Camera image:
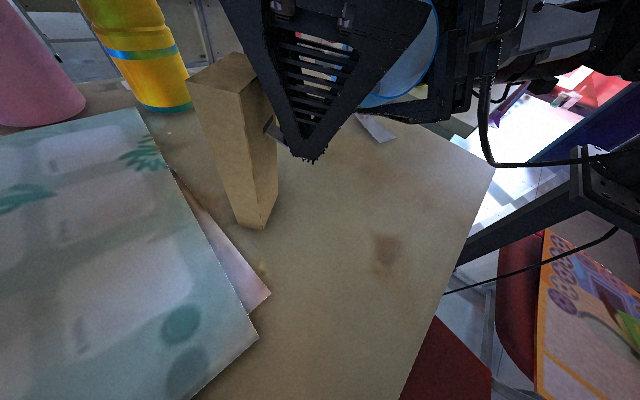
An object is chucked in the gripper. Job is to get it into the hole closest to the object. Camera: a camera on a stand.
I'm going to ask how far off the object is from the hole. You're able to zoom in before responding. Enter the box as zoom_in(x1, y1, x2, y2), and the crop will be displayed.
zoom_in(230, 90, 330, 190)
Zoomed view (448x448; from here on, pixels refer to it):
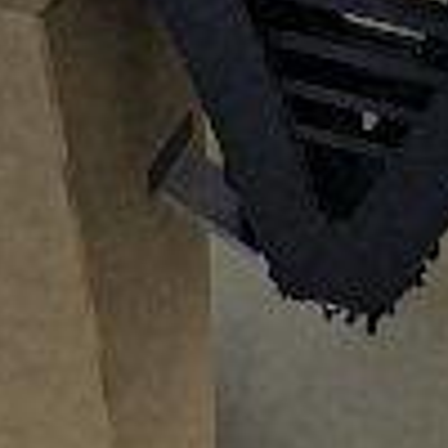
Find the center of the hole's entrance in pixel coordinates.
(171, 152)
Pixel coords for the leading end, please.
(174, 171)
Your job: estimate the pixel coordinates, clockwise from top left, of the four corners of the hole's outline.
(188, 115), (189, 138), (154, 191), (152, 168)
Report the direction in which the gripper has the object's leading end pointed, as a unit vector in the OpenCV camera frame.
[-0.82, -0.49, -0.30]
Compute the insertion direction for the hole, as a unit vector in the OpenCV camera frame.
[-0.97, -0.23, -0.01]
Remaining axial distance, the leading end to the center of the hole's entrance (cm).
0.2 cm
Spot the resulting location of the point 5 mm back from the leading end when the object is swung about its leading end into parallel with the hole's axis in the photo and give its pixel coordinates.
(210, 180)
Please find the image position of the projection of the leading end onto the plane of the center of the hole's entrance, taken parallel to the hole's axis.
(157, 167)
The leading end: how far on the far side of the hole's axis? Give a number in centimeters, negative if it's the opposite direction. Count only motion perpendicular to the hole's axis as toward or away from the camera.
-0.5
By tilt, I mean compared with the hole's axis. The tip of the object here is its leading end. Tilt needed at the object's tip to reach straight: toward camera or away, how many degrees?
Away, 11.5°
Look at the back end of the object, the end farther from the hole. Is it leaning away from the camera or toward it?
Away
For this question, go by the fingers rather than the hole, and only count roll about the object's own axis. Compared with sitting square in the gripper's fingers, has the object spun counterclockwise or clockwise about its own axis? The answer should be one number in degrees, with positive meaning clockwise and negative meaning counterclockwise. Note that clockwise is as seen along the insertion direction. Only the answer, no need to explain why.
-2.4
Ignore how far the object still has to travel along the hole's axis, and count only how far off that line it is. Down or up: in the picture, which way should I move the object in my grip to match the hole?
up
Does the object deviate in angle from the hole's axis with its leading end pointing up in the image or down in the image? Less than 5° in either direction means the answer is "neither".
up
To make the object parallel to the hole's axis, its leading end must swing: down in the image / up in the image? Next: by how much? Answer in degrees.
down, 21.3°
